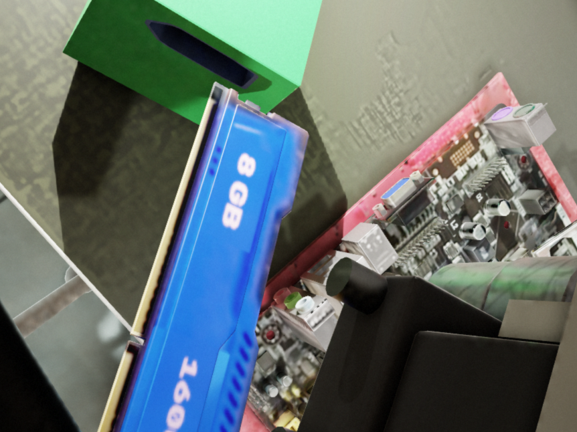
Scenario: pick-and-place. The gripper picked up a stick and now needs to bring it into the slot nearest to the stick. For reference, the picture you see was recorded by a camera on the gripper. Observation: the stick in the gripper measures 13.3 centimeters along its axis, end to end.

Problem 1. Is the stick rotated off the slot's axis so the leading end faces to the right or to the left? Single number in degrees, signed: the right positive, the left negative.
0.0
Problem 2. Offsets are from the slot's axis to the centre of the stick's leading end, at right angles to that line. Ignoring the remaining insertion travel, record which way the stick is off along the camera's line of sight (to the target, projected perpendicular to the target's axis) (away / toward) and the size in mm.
Toward, 12.2 mm
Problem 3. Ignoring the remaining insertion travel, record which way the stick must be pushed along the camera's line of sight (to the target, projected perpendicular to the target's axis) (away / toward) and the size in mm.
Away, 12.2 mm
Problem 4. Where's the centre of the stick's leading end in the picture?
(261, 109)
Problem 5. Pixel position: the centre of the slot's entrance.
(201, 53)
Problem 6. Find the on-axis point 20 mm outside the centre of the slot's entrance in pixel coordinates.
(184, 100)
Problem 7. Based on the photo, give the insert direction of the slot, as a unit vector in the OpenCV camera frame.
[0.19, -0.86, 0.48]
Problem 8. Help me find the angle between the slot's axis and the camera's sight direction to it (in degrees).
51.4 degrees
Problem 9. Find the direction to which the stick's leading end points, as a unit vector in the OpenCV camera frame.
[0.19, -0.86, 0.48]
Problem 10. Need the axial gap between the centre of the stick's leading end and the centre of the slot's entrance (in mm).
22.3 mm
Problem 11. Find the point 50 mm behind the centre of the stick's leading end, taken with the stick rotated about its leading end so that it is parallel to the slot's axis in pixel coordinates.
(219, 255)
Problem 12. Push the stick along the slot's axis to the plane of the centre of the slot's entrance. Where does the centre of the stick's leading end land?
(276, 54)
